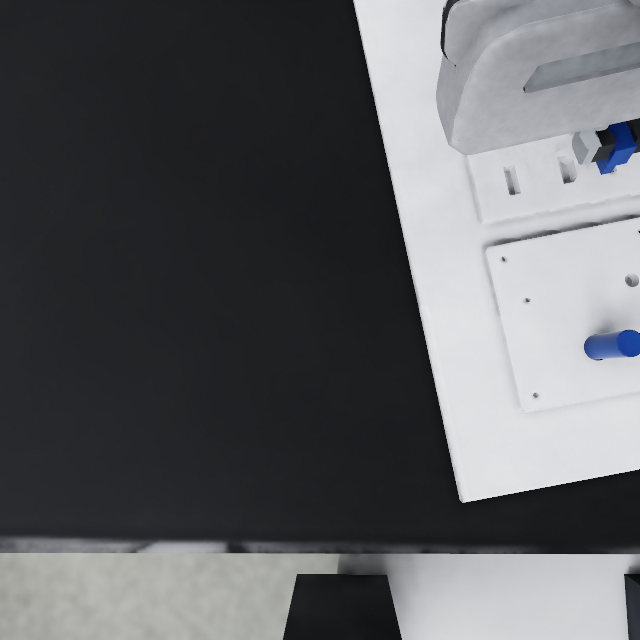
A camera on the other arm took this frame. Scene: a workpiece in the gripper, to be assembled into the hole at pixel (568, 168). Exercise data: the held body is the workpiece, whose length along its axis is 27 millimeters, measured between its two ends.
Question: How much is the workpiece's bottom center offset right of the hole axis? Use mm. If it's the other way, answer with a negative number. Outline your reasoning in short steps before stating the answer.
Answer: Bottom at (603, 161), hole at (568, 168)
Gap along the axis ≈ 34.9 mm
Pushed straight in, it lands at (578, 182)
Its miss has a component of 9.3 px right
Scale that way ≈ 1.54 px/mm
Offset = 9.3 / 1.54 = 6.0 mm
So: 6.0
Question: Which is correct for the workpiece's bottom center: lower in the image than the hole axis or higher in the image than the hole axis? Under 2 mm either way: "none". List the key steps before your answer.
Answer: Bottom at (603, 161), hole at (568, 168)
Gap along the axis ≈ 34.9 mm
Pushed straight in, it lands at (578, 182)
Its miss has a component of 13.5 px down in the image
Scale that way ≈ 1.47 px/mm
Offset = 13.5 / 1.47 = 9.2 mm
So: Lower
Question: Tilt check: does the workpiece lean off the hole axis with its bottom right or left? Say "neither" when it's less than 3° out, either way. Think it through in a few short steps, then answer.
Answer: Bottom at (603, 161)
20 mm back along its center line: (615, 140)
If it were straight, that would be at (620, 148)
The difference has a component of 4.0 px left
At about 1.82 px/mm, that's 4.0 / 1.82 = 2.2 mm
Its upper end leans asin(2.2 / 20) = 6° that way, so its bottom points right
So: Right
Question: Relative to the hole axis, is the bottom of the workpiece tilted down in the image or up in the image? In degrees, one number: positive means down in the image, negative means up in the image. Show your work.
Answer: Bottom at (603, 161)
20 mm back along its center line: (615, 140)
If it were straight, that would be at (620, 148)
The difference has a component of 7.8 px up in the image
At about 1.73 px/mm, that's 7.8 / 1.73 = 4.5 mm
Its upper end leans asin(4.5 / 20) = 13° that way, so its bottom points down in the image
So: 13
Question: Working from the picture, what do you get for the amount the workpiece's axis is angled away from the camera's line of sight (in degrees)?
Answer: 38
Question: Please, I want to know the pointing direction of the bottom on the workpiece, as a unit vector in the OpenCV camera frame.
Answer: [0.14, 0.32, 0.94]
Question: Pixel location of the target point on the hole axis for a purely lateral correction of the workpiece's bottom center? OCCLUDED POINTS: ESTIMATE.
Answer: (592, 147)
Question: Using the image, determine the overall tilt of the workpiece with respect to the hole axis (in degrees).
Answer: 14
